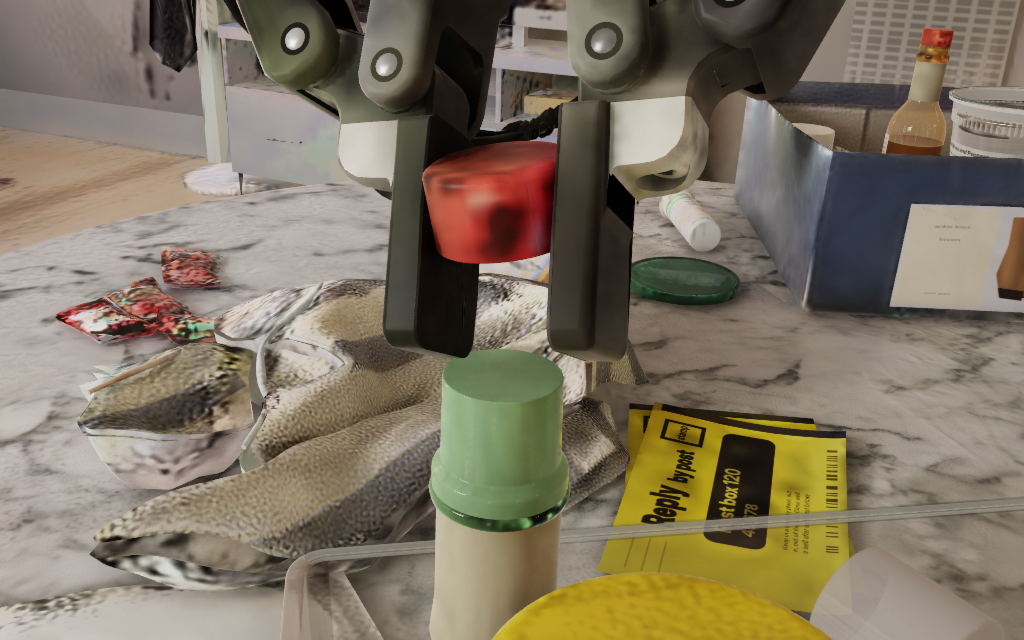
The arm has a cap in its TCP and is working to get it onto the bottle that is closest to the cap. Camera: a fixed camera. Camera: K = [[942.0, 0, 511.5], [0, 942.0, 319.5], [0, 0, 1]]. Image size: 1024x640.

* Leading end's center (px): (509, 237)
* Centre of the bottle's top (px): (503, 373)
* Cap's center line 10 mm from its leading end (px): (501, 178)
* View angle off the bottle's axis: 63°
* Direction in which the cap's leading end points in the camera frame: [0.13, 0.91, 0.40]
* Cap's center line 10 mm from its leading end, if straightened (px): (511, 177)
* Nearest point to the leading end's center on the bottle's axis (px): (507, 229)
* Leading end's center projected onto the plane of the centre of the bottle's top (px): (504, 384)
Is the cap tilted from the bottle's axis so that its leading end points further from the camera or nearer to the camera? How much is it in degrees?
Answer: 1° further
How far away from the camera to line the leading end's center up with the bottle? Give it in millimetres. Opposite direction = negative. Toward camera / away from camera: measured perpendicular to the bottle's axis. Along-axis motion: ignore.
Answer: 4.0
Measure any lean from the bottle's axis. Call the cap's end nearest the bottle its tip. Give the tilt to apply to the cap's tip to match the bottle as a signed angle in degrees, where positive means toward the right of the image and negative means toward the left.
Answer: -9°
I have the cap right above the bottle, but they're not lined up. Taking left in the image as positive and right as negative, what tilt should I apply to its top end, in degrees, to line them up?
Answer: -9°
